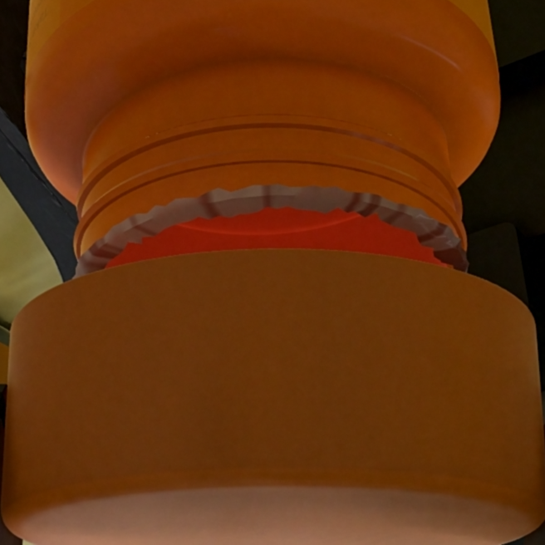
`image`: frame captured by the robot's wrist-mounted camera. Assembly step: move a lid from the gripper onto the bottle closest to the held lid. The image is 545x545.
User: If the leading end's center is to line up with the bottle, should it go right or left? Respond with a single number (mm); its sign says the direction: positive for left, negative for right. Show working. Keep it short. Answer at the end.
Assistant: Leading end at (273, 340), bottle at (273, 292)
Gap along the axis ≈ 6.9 mm
Pushed straight on, it lands at (269, 277)
Its miss has a component of 3.3 px left
Scale that way ≈ 9.9 px/mm
Offset = 3.3 / 9.9 = 0.3 mm
Final answer: -0.3
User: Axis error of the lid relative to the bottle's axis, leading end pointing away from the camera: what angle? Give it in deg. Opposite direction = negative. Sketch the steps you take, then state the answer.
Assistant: Leading end at (273, 340)
10 mm back along its center line: (274, 442)
If it were straight, that would be at (277, 439)
The difference has a component of 3.8 px away from the camera
At about 3.51 px/mm, that's 3.8 / 3.51 = 1.1 mm
Its tail end leans asin(1.1 / 10) = 6° that way, so its leading end points towards the camera
Final answer: -6
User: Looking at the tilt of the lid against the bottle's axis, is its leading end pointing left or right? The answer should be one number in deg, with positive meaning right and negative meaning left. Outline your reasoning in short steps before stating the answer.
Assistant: Leading end at (273, 340)
10 mm back along its center line: (274, 442)
If it were straight, that would be at (277, 439)
The difference has a component of 4.0 px left
At about 10.63 px/mm, that's 4.0 / 10.63 = 0.4 mm
Its tail end leans asin(0.4 / 10) = 2° that way, so its leading end points right
Final answer: 2
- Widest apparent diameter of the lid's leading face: 524 px
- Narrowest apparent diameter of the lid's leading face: 159 px
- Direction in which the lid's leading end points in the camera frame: [-0.01, -0.93, 0.37]
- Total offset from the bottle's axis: 3.3 mm
